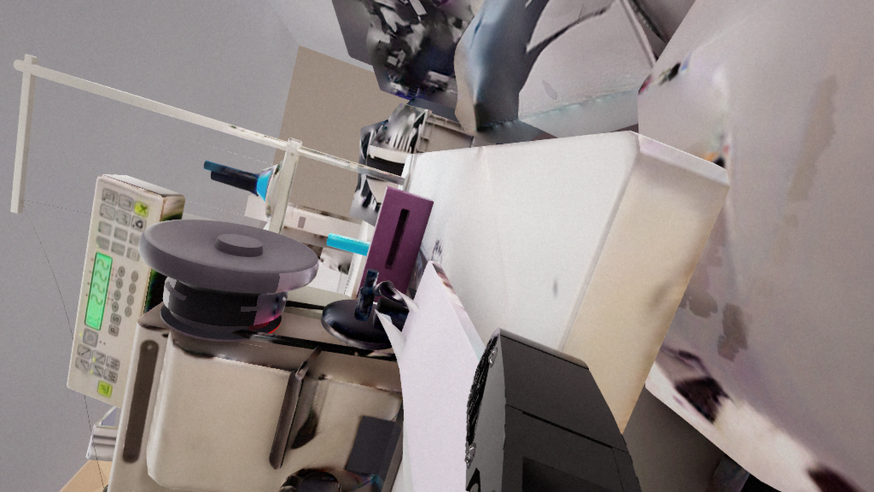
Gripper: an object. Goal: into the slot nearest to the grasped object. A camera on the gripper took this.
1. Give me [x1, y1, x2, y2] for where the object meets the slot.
[160, 72, 580, 492]
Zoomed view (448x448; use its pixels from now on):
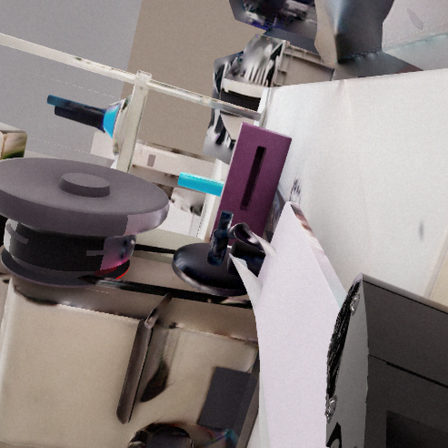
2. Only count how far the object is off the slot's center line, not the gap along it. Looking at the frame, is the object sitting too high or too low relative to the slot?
Too low
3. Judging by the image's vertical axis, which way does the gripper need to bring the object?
Up
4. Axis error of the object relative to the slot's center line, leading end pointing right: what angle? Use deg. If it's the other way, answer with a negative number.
0
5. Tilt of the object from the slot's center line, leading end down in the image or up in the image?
Up
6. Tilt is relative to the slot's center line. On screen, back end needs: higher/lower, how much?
Higher, 2°
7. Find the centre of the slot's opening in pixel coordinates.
(252, 179)
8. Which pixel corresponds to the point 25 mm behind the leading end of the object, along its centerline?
(278, 263)
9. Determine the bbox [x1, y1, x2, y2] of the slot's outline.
[239, 145, 267, 211]
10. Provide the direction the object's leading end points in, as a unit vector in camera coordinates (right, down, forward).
[-0.17, -0.27, 0.95]
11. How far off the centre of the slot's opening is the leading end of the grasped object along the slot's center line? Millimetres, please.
Can't tell exactly from nearly end-on: about 162 to 209 mm. A side view would settle it.
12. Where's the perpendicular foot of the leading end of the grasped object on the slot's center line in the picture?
(267, 233)
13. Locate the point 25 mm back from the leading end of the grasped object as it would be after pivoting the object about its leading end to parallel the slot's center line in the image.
(278, 262)
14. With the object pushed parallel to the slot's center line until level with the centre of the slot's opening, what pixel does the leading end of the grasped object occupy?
(257, 188)
